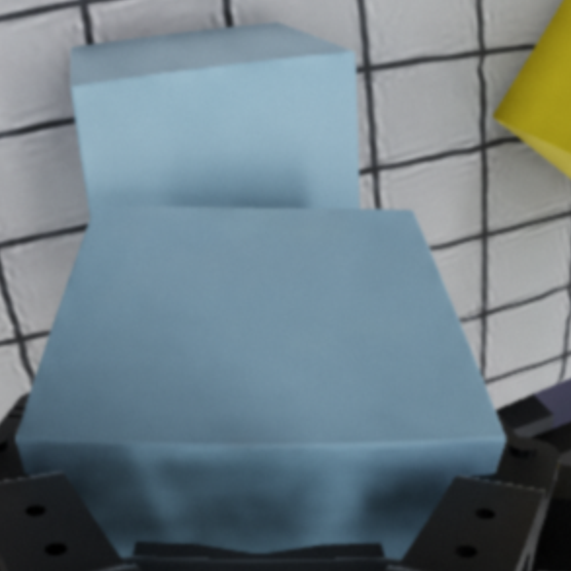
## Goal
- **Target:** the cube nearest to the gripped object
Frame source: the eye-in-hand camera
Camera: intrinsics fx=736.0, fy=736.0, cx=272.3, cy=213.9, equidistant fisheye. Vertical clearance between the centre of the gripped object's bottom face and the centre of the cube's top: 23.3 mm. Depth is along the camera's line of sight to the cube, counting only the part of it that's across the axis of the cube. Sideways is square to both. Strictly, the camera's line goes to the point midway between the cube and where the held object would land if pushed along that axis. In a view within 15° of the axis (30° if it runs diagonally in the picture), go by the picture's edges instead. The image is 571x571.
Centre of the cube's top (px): (230, 203)
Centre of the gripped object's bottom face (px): (251, 336)
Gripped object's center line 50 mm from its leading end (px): (255, 499)
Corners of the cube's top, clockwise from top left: (68, 86), (356, 50), (364, 300), (113, 348)
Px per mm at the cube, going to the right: 4.0
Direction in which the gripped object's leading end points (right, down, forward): [-0.04, -0.48, 0.88]

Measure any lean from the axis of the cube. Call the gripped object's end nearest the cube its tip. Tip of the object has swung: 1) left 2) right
2

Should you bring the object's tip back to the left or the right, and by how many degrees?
The left, 15°

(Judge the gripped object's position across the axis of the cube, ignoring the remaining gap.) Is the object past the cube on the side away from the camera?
Yes

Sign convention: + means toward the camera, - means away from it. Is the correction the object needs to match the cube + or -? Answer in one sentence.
The correction is +.

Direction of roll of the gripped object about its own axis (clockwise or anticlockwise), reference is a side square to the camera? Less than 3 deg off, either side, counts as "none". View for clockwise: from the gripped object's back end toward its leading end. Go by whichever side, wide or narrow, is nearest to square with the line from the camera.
none

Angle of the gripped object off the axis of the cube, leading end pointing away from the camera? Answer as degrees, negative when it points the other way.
-2

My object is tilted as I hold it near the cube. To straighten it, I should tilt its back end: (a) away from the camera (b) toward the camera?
b

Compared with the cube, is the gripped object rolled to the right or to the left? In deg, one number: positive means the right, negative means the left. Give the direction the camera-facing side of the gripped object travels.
5
